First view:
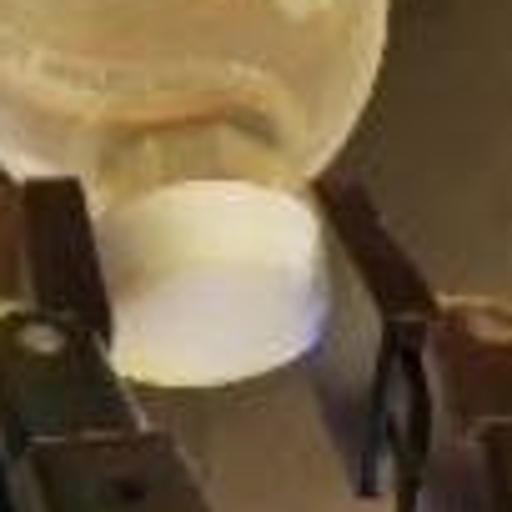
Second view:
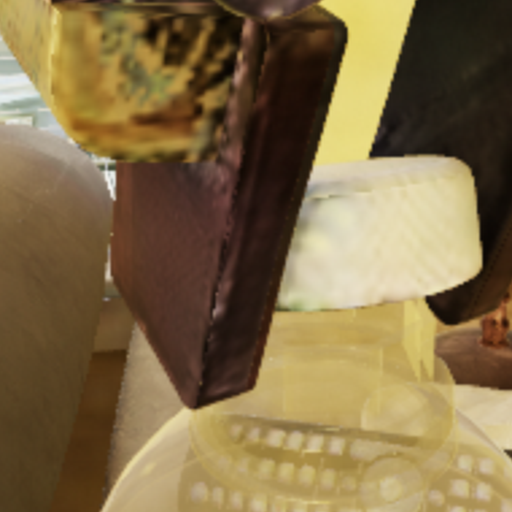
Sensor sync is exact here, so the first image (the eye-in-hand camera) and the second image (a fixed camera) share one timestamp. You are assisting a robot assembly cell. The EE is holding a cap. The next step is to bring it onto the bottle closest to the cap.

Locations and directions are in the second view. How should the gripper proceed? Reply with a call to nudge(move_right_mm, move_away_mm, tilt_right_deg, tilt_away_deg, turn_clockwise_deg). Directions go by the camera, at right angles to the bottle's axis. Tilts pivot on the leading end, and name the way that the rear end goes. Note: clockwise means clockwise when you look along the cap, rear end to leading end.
nudge(-1.6, 0.5, 6, -8, 0)
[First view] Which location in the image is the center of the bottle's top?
(201, 235)
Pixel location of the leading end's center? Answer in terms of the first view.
(198, 250)
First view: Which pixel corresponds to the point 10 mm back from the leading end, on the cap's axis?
(206, 326)
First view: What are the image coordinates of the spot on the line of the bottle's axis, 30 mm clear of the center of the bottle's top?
(234, 445)
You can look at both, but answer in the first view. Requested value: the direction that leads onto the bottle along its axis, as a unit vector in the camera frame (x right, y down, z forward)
[-0.02, -0.70, 0.71]
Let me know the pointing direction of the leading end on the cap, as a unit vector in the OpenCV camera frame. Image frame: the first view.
[-0.02, -0.82, 0.57]
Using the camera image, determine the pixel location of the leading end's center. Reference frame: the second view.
(339, 275)
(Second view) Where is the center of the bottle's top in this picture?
(323, 304)
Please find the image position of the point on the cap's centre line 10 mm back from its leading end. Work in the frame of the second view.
(329, 180)
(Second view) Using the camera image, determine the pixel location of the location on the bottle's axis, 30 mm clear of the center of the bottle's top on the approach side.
(325, 12)
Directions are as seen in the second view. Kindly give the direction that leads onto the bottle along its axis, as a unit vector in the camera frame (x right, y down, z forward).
[0.02, 0.95, 0.31]
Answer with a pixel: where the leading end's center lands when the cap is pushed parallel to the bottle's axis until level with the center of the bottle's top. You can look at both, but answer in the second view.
(338, 306)
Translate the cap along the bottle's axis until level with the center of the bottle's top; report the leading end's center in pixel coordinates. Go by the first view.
(194, 227)
